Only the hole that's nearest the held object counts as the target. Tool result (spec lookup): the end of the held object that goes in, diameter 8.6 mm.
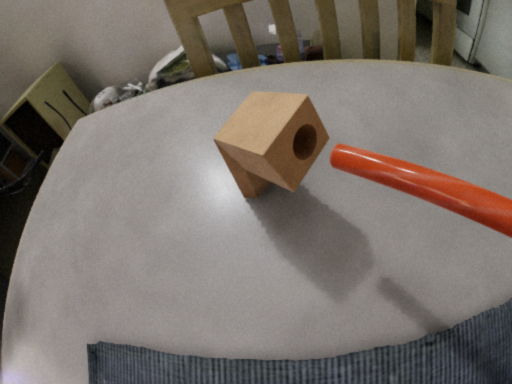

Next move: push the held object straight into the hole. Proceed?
Yes. It's lined up and straight, so guide it straight in.
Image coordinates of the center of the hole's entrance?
(305, 142)
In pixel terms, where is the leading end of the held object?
(336, 155)
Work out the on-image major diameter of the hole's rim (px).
37 px
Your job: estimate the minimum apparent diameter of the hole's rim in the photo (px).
23 px
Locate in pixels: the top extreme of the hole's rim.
(310, 124)
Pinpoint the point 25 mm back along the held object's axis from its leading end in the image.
(406, 177)
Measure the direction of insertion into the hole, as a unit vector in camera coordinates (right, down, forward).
[-0.62, -0.34, 0.70]
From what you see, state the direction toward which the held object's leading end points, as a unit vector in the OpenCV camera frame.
[-0.61, -0.32, 0.73]
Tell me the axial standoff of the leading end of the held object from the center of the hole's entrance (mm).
12.9 mm
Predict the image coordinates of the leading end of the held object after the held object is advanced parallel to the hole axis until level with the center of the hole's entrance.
(307, 147)
